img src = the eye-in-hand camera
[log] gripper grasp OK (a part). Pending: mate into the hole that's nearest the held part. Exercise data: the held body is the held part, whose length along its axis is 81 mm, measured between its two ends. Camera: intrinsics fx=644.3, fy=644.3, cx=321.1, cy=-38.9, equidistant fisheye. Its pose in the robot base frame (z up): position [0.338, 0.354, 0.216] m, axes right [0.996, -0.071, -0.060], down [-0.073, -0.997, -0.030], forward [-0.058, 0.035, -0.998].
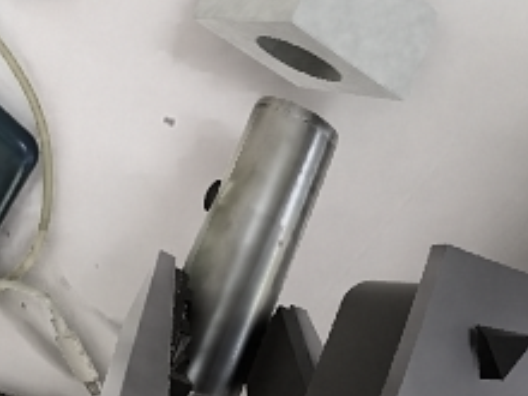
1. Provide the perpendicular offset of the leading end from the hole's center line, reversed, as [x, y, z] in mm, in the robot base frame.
[-5.6, 2.2, -1.4]
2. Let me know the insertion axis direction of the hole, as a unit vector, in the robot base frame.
[0.42, 0.82, -0.38]
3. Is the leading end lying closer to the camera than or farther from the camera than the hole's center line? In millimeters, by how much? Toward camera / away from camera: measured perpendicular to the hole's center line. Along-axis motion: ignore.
Can't tell exactly from this view: probably between 7.0 mm closer and 3.0 mm farther. I'd look again from closer, or from another side.
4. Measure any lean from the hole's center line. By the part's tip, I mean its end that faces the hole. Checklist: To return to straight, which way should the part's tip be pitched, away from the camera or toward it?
The tip should be pitched 10° toward the camera.
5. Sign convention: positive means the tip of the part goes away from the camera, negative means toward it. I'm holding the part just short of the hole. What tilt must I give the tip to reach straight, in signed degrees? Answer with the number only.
-10
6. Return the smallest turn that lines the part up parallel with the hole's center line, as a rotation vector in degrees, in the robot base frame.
[9, -4, 0]
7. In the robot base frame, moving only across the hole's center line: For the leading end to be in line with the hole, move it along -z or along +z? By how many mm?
Unclear from this view: probably between 9.0 mm -z and 3.0 mm +z. A closer look or another angle would help.
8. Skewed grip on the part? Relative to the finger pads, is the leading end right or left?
Right
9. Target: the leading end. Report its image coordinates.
[298, 120]
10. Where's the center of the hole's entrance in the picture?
[299, 59]
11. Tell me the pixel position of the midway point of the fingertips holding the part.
[215, 319]
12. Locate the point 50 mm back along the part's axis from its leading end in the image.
[213, 312]
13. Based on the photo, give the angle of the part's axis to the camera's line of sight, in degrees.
71°
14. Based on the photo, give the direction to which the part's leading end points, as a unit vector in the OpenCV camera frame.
[0.36, -0.76, 0.54]
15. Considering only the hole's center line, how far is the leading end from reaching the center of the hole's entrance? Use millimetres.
14.4 mm
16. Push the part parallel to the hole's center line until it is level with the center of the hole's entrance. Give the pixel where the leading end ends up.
[321, 67]
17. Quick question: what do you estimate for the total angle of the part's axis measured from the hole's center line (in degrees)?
10°
